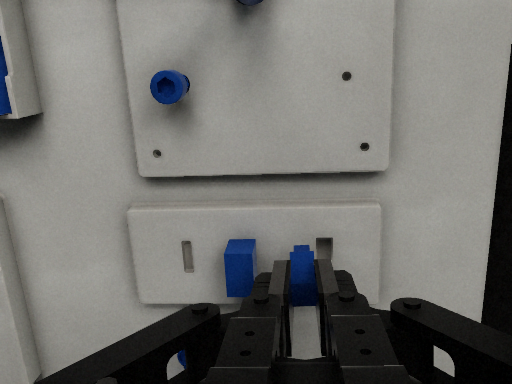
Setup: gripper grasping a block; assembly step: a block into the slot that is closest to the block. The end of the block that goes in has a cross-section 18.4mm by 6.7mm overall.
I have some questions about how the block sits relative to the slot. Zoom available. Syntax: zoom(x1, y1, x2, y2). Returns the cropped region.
zoom(240, 200, 370, 330)
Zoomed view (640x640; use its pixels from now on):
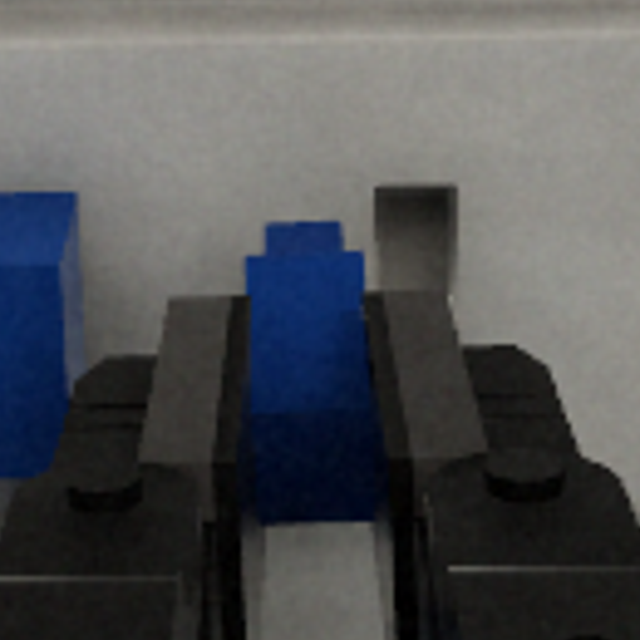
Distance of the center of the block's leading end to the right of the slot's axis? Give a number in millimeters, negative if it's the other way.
-10.1
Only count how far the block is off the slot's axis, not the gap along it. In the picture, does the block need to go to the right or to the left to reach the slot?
It needs to go to the right.
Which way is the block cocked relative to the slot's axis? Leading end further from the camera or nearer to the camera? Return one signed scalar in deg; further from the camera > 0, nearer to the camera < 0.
0
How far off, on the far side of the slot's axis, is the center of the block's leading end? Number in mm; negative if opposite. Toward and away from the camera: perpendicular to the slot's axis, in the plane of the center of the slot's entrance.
-3.6
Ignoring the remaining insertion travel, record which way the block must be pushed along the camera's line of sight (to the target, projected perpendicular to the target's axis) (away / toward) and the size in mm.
Away, 3.6 mm
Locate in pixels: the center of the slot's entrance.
[418, 281]
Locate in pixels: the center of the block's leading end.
[308, 318]
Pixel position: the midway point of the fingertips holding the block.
[313, 441]
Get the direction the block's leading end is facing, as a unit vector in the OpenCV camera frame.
[0.08, -0.29, 0.95]
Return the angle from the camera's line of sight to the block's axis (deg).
26
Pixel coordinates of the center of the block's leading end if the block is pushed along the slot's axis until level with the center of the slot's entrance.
[307, 252]
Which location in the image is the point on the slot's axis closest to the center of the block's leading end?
[426, 350]
